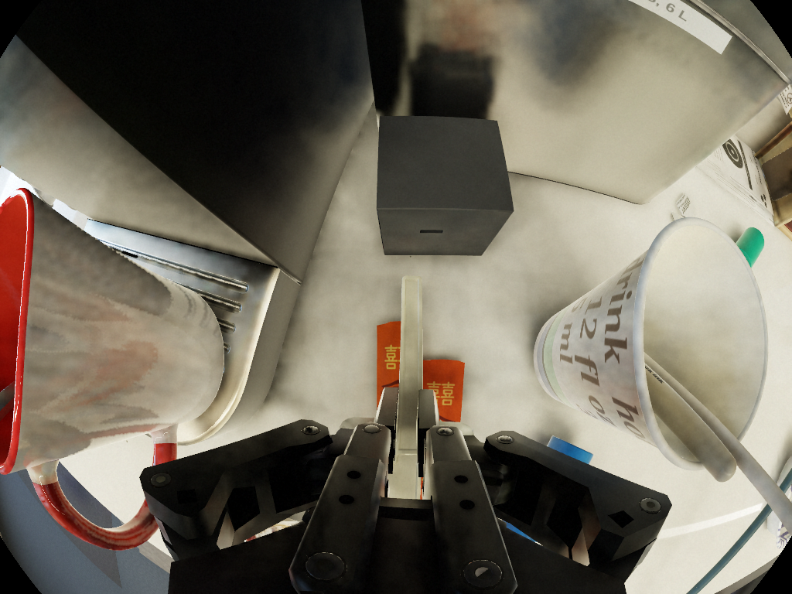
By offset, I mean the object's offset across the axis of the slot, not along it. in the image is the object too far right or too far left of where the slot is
too far left
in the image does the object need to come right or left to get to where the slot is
right
